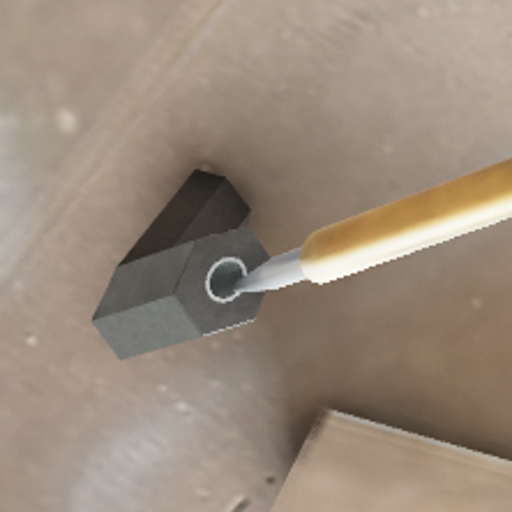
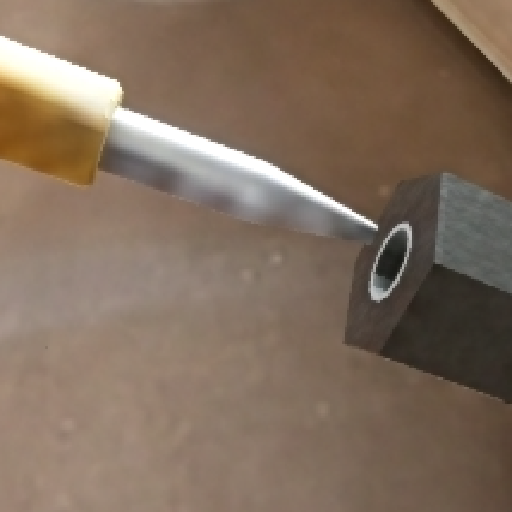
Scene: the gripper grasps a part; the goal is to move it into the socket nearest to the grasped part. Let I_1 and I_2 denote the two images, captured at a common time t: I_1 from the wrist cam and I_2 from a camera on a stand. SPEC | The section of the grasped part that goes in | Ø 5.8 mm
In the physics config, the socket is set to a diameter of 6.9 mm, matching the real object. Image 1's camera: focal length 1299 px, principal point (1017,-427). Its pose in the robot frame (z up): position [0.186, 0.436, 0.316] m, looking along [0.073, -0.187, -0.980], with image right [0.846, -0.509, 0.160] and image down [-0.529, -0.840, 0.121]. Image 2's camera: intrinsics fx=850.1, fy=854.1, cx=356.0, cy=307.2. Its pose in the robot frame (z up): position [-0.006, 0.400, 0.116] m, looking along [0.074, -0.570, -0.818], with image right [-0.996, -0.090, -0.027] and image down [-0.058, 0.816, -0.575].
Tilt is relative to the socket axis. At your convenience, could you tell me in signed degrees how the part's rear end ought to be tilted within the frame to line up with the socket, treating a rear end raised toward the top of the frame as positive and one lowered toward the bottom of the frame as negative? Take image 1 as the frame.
-2°
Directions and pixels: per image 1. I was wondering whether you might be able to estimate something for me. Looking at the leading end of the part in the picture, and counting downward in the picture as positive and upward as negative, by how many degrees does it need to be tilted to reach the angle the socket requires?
-2°
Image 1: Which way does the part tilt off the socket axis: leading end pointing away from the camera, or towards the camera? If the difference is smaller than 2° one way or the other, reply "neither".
towards
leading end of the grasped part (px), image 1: (237,286)
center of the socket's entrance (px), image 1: (226,279)
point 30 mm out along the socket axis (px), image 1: (315,251)
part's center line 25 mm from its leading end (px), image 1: (319,256)
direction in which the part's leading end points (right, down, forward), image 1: [-0.84, 0.42, 0.34]
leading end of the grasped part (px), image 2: (373,234)
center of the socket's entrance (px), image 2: (390,261)
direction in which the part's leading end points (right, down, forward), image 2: [0.91, 0.31, 0.27]
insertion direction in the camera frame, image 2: [0.88, 0.33, 0.34]
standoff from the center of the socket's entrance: 2.3 mm
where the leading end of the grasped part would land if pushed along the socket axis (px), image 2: (393,243)
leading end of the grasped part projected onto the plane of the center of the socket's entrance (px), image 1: (230,288)
